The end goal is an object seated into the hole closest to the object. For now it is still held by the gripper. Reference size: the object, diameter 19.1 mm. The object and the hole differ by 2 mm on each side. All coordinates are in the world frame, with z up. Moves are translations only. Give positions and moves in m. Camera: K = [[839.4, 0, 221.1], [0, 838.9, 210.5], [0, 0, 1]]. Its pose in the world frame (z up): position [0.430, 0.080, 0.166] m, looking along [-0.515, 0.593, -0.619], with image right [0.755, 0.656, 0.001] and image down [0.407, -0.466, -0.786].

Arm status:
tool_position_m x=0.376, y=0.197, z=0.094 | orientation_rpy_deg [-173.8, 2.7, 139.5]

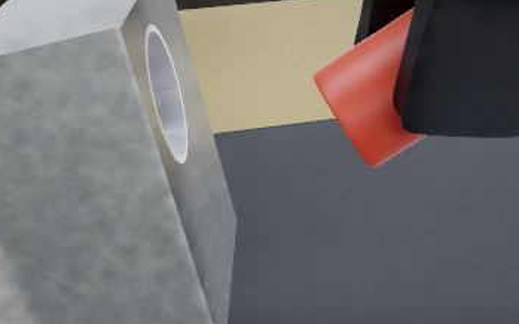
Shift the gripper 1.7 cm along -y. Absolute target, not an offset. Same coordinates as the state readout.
x=0.376, y=0.180, z=0.094
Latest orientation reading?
[-173.8, 2.7, 139.5]
